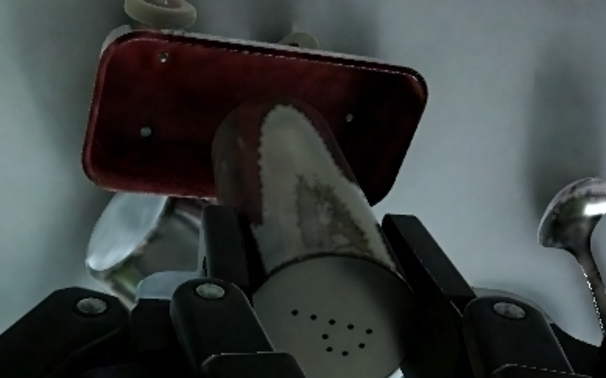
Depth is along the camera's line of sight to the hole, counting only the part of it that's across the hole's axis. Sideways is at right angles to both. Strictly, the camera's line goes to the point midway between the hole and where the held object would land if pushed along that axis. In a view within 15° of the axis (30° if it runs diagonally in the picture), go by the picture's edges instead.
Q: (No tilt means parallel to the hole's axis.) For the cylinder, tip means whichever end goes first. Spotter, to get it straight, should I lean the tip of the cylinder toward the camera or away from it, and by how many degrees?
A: Toward the camera, 11°
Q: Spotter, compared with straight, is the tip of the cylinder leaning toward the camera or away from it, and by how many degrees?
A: Away from the camera, 11°
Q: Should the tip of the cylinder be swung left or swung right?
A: It should be swung left.
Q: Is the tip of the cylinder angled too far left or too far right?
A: Too far right
